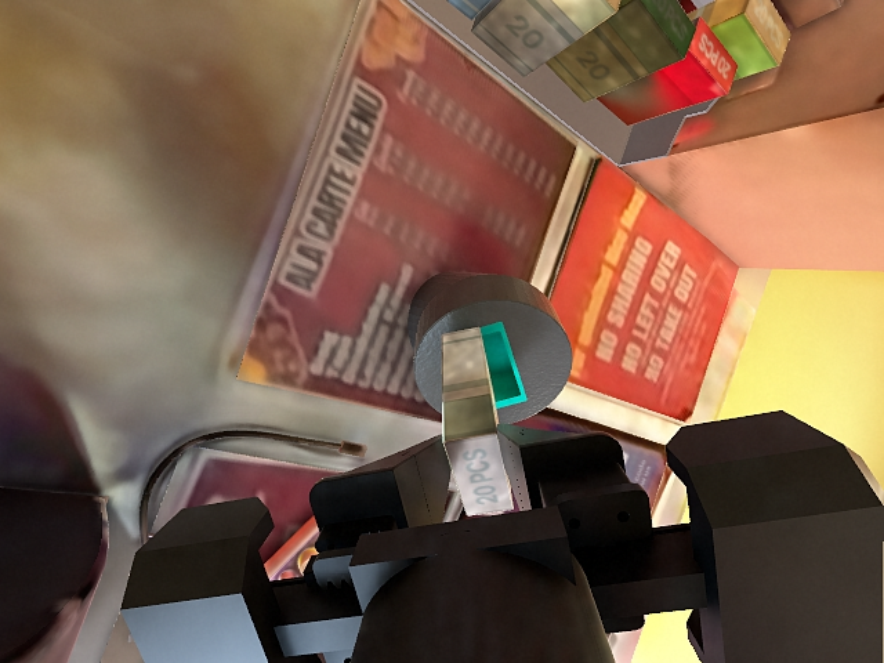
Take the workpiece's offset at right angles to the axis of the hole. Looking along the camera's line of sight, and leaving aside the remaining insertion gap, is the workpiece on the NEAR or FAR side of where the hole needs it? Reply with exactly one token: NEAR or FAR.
NEAR
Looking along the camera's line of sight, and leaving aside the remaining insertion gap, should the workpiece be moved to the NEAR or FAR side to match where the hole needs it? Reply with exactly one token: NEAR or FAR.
FAR
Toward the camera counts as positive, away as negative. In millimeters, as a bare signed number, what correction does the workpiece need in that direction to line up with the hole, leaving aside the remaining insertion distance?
-14
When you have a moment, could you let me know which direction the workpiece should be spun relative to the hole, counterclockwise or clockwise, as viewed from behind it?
Counterclockwise
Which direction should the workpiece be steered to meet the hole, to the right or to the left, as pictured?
It should be steered to the right.
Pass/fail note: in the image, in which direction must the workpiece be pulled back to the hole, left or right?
Right
